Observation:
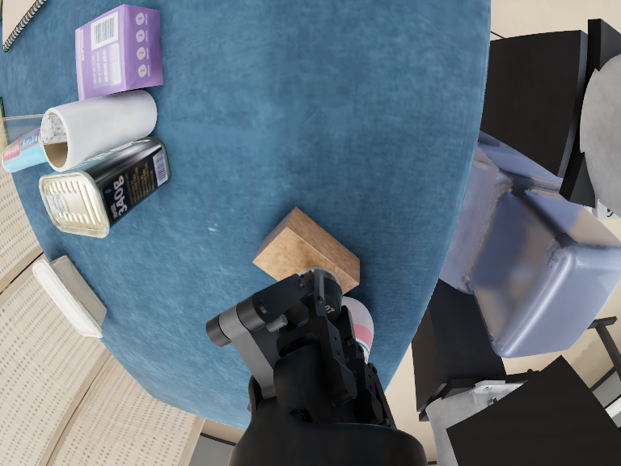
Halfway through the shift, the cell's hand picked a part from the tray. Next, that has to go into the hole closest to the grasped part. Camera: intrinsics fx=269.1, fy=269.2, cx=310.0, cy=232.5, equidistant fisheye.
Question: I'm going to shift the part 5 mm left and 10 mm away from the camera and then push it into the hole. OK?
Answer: Not yet. Tilt the part's rear end 9 deg away from the camera, pivoting on its leading end. Then make that move, and guide it straight in.
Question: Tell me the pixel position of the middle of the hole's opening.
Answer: [317, 283]
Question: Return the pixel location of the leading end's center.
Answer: [322, 293]
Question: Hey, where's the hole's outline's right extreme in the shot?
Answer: [336, 287]
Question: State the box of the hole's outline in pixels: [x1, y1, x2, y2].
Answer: [298, 268, 337, 297]
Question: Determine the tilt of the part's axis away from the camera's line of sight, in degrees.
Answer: 37 deg
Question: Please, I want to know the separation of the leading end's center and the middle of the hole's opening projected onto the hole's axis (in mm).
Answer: 20 mm
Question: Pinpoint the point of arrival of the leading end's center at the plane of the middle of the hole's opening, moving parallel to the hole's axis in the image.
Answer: [325, 276]
